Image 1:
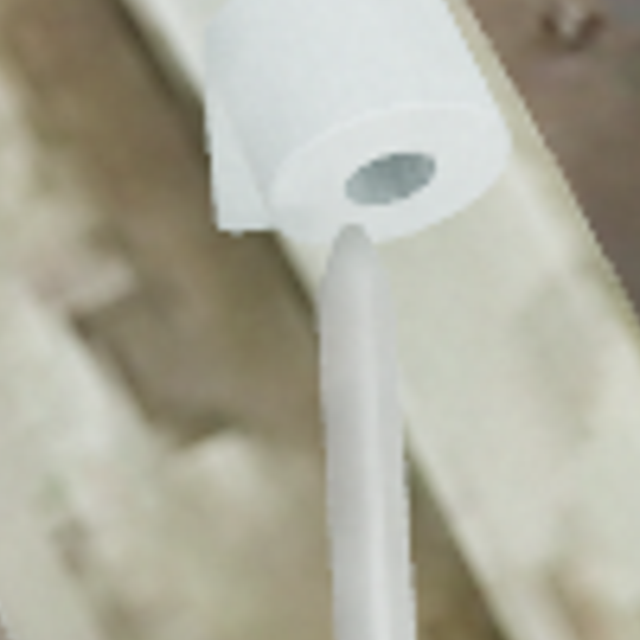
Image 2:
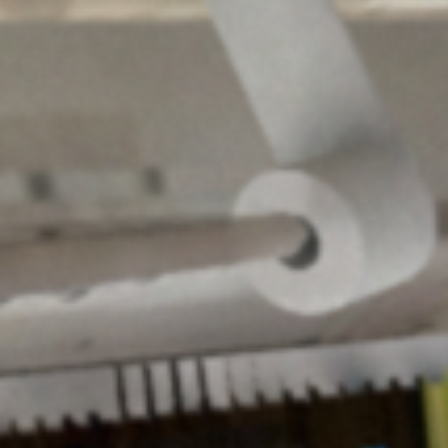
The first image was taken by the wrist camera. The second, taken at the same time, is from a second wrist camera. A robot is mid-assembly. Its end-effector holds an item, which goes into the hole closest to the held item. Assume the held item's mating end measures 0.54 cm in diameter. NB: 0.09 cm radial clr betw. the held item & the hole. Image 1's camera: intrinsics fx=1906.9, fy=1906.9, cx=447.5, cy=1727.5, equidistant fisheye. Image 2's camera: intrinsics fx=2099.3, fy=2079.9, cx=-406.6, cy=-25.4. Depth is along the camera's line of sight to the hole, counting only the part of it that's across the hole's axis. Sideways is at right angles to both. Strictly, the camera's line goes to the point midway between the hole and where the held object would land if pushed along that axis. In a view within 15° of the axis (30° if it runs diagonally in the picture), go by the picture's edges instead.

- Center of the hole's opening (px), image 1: (390, 179)
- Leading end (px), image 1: (351, 224)
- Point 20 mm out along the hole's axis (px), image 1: (479, 387)
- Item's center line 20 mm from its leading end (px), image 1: (363, 453)
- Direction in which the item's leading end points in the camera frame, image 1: [-0.05, -0.97, -0.25]
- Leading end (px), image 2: (301, 231)
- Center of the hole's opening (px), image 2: (294, 241)
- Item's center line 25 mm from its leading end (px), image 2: (217, 242)
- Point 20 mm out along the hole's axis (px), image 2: (197, 276)
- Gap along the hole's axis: 3.2 mm
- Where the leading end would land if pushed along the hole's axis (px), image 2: (316, 226)
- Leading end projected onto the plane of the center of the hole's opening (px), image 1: (337, 193)
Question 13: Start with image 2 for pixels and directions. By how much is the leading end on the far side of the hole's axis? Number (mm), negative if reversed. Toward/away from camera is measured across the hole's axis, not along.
-3.9
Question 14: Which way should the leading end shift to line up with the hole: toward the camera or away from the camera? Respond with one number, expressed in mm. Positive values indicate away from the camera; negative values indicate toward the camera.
3.9
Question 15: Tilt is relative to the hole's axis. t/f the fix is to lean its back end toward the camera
false
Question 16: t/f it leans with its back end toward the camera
true
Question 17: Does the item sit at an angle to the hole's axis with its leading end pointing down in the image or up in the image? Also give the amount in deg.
5° down
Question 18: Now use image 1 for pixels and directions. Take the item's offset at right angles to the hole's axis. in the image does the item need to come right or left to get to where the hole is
right
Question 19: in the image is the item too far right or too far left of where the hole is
too far left
